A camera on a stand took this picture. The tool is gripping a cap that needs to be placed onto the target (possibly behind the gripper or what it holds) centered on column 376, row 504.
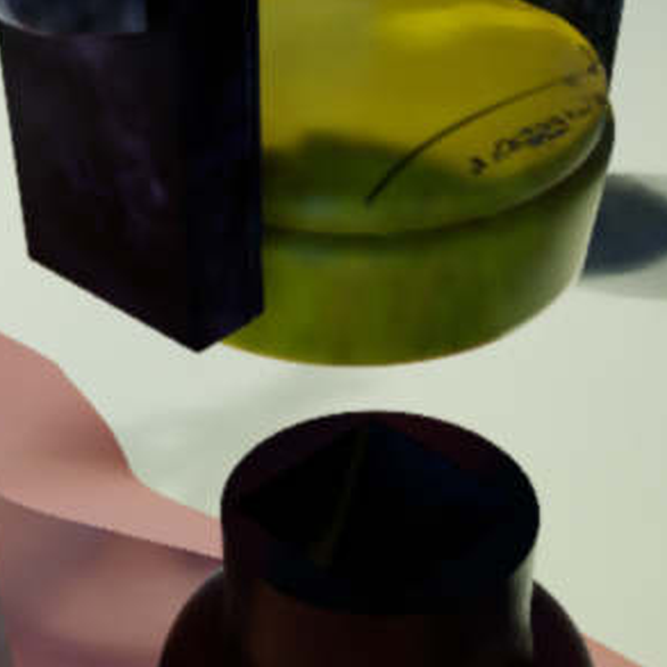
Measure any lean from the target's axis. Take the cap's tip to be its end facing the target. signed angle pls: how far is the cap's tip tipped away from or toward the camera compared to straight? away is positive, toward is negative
+4°
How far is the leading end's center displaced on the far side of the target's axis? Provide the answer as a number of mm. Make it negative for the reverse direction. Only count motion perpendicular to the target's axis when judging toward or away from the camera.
0
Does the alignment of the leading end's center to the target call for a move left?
No
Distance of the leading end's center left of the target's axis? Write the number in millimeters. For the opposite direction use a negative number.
3
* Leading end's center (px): (347, 222)
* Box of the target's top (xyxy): [219, 410, 539, 616]
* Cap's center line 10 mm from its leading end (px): (352, 120)
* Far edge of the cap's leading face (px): (351, 108)
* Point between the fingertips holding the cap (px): (330, 198)
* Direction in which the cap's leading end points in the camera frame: [0.08, 0.73, 0.68]
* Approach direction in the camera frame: [0.11, 0.77, 0.63]
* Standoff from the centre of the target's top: 33 mm
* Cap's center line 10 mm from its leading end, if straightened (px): (347, 116)
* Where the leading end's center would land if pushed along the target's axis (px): (344, 503)
